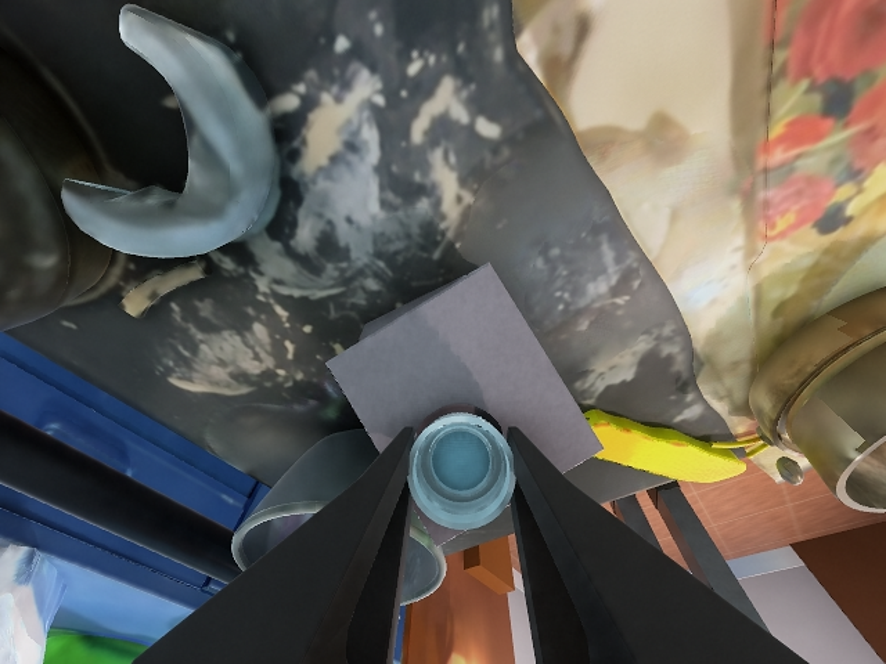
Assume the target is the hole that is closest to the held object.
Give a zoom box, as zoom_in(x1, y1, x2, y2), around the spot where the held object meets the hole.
zoom_in(320, 360, 520, 560)
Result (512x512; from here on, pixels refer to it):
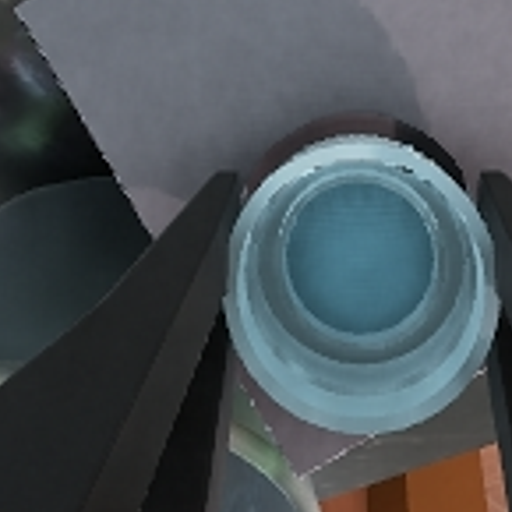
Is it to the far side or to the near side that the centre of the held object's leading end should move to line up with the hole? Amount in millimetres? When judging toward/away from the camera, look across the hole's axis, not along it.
Near side, 0.2 mm
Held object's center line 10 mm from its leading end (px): (360, 271)
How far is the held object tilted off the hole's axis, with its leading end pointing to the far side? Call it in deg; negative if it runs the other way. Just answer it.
8
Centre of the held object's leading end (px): (359, 250)
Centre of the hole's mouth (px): (357, 234)
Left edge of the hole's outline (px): (235, 236)
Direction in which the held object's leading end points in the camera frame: [0.05, 0.14, 0.99]
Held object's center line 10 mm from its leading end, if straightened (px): (360, 282)
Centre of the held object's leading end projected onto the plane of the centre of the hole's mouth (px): (359, 235)
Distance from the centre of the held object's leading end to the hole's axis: 0.3 mm
